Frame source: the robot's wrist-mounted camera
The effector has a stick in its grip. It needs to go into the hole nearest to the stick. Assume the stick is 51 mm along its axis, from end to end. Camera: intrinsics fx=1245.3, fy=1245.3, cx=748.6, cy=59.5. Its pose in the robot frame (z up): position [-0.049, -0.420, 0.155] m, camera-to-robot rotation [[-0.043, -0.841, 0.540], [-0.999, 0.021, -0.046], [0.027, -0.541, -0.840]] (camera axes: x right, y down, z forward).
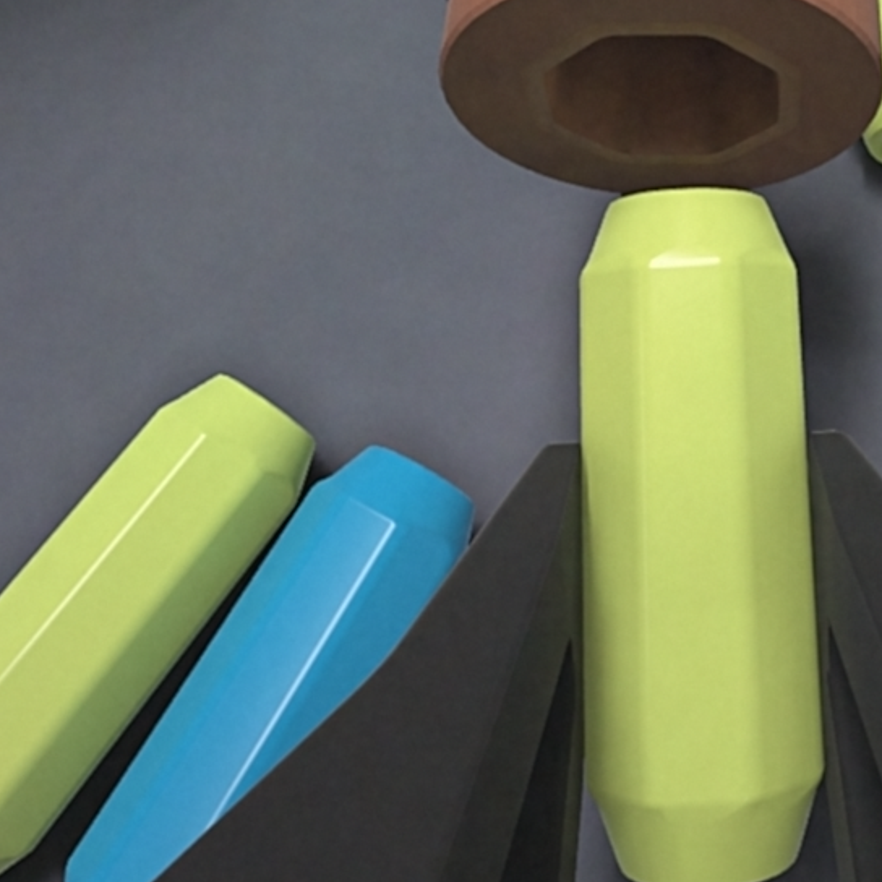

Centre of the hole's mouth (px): (663, 99)
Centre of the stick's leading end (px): (686, 200)
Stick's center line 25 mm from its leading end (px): (696, 500)
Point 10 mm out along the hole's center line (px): (659, 206)
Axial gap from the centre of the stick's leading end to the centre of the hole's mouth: 5.1 mm
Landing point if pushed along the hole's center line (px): (688, 150)
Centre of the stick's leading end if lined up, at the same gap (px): (661, 152)
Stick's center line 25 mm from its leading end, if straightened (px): (679, 492)

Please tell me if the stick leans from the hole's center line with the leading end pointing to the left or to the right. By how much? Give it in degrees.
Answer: 4° left

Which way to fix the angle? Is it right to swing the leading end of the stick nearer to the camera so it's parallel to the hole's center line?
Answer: No

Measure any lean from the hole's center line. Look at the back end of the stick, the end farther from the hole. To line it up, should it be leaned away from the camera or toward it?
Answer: Toward it

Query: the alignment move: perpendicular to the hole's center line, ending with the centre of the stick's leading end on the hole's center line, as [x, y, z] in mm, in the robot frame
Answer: [0.1, 1.9, 8.8]

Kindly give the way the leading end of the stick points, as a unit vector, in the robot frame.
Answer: [0.96, 0.01, 0.29]

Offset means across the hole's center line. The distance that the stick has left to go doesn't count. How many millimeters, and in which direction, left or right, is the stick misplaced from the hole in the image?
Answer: 2.2 mm, right

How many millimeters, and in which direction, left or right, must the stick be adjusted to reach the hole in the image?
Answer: 2.2 mm, left

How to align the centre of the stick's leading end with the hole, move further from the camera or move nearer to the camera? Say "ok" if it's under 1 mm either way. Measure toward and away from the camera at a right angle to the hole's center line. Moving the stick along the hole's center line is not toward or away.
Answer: Nearer

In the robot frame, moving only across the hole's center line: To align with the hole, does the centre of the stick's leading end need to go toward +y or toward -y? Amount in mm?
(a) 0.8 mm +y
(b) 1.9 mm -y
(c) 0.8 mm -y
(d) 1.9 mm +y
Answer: d
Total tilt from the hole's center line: 17°
